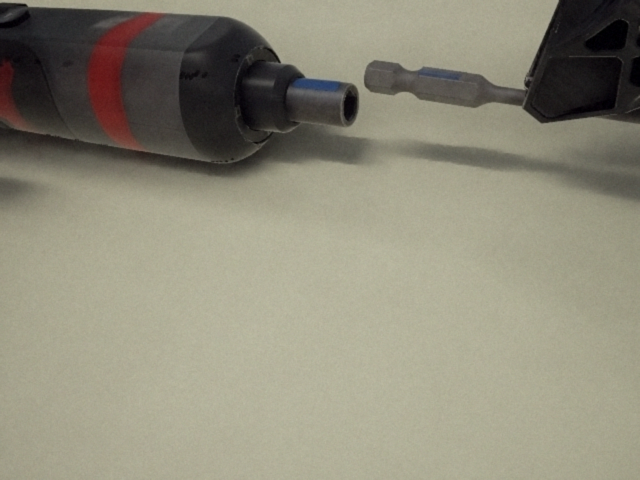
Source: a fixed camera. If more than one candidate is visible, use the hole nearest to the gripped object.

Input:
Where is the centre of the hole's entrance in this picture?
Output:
(350, 105)
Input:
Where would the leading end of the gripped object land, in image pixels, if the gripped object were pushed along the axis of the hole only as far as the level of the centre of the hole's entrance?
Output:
(349, 73)
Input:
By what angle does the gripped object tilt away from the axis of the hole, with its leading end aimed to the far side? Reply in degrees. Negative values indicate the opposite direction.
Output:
-4
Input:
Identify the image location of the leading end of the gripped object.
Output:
(368, 75)
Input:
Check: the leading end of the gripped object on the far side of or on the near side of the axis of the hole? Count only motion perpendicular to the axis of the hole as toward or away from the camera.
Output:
Near side
